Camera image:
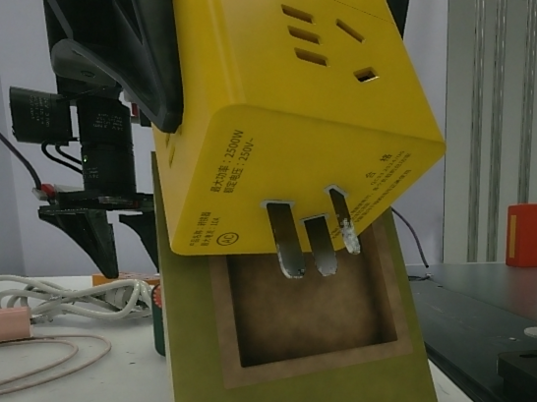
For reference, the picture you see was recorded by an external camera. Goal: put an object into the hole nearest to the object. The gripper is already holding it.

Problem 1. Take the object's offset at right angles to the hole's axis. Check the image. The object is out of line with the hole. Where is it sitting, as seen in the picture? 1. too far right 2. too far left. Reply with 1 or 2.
2
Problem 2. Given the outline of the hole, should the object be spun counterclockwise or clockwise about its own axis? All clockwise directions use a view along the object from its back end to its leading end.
clockwise
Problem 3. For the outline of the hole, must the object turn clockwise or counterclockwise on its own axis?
clockwise
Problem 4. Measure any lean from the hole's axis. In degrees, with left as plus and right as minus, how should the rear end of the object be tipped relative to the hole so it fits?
+5.8°
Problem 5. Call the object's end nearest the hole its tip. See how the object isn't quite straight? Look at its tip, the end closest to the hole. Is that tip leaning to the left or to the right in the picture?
Left
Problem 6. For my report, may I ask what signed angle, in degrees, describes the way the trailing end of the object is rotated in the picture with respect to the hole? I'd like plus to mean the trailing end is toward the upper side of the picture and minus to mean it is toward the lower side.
+7.1°
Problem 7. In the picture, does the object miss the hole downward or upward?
It misses upward in the picture.
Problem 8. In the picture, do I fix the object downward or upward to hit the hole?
Fix it downward in the picture.
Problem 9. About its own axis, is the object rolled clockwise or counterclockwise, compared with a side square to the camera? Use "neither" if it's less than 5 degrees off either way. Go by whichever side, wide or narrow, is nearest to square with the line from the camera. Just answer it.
counterclockwise
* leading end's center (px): (248, 179)
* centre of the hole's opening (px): (312, 273)
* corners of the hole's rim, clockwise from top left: (218, 200), (366, 202), (398, 340), (241, 368)
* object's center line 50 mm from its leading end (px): (308, 61)
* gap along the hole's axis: 11 mm
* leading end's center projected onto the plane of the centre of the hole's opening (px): (243, 194)
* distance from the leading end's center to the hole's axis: 40 mm
